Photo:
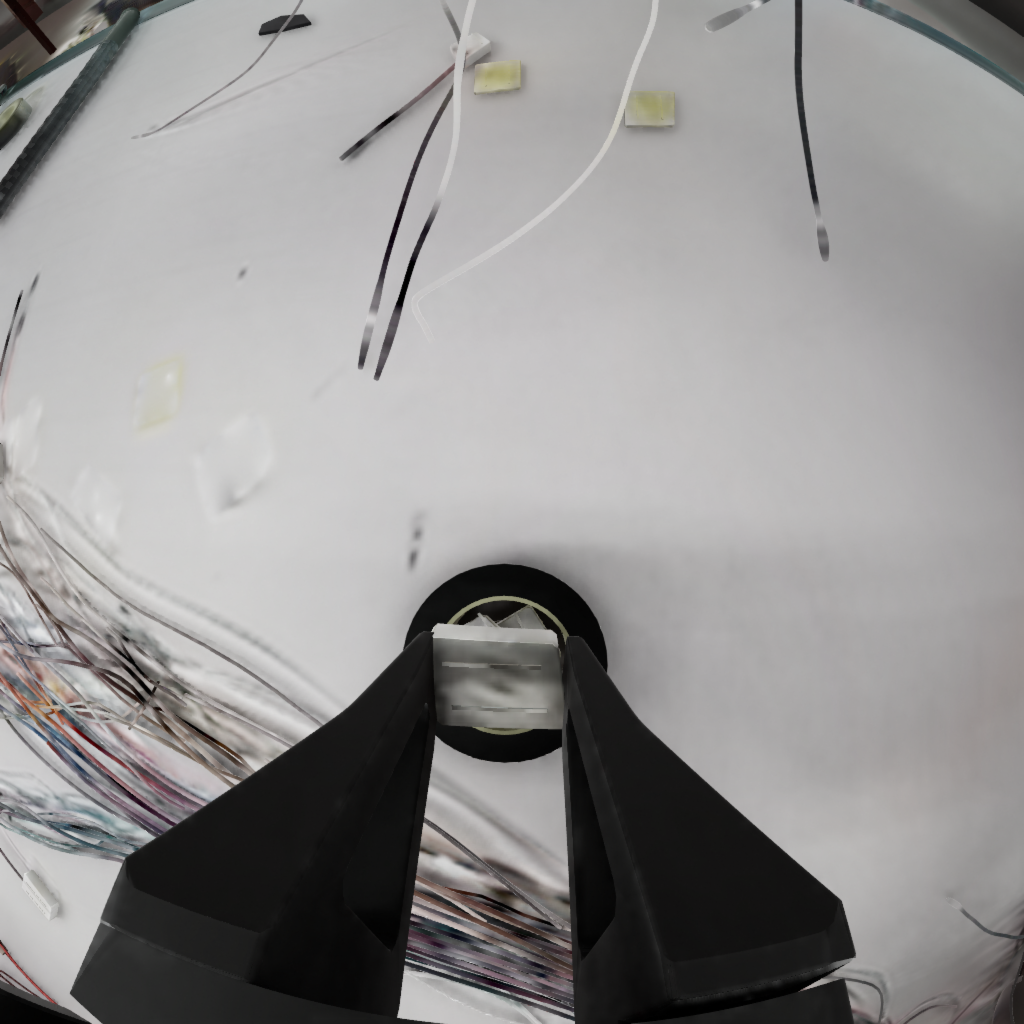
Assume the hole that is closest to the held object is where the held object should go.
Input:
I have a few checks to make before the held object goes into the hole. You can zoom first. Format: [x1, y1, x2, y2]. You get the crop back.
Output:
[340, 460, 670, 790]
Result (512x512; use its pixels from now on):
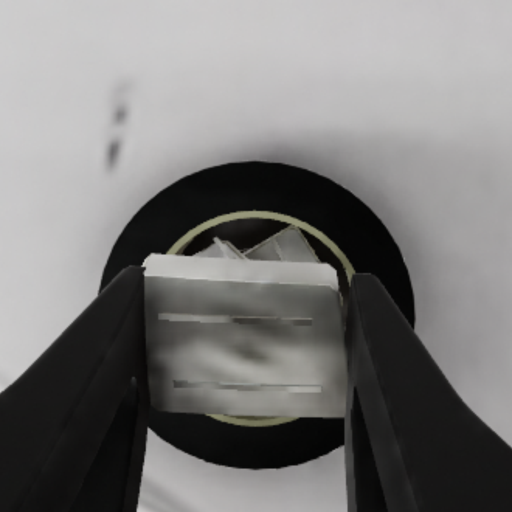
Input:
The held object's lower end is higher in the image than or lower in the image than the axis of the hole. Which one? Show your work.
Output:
Leading end at (250, 324), hole at (254, 321)
Gap along the axis ≈ 29.7 mm
Pushed straight in, it lands at (258, 292)
Its miss has a component of 28.8 px up in the image
Scale that way ≈ 5.52 px/mm
Offset = 28.8 / 5.52 = 5.2 mm
Final answer: Higher
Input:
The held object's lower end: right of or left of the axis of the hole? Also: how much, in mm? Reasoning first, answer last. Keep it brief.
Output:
Leading end at (250, 324), hole at (254, 321)
Gap along the axis ≈ 29.7 mm
Pushed straight in, it lands at (258, 292)
Its miss has a component of 3.3 px right
Scale that way ≈ 5.67 px/mm
Offset = 3.3 / 5.67 = 0.6 mm
Final answer: Right, 0.6 mm
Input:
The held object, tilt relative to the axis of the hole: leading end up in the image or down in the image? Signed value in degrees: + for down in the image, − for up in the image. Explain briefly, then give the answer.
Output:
Leading end at (250, 324)
10 mm back along its center line: (246, 356)
If it were straight, that would be at (246, 338)
The difference has a component of 18.5 px down in the image
At about 7.5 px/mm, that's 18.5 / 7.5 = 2.5 mm
Its back end leans asin(2.5 / 10) = 14° that way, so its leading end points up in the image
Final answer: -14
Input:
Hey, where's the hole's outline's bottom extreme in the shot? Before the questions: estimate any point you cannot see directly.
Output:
(255, 421)
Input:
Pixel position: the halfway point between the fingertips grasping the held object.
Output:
(249, 304)
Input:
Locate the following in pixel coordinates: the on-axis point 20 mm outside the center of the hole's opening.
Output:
(249, 345)
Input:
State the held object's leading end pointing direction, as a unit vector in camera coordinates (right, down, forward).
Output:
[0.03, -0.14, 0.99]
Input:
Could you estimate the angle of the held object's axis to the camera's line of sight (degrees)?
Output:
25°
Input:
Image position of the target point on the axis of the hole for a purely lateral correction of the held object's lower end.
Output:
(246, 359)
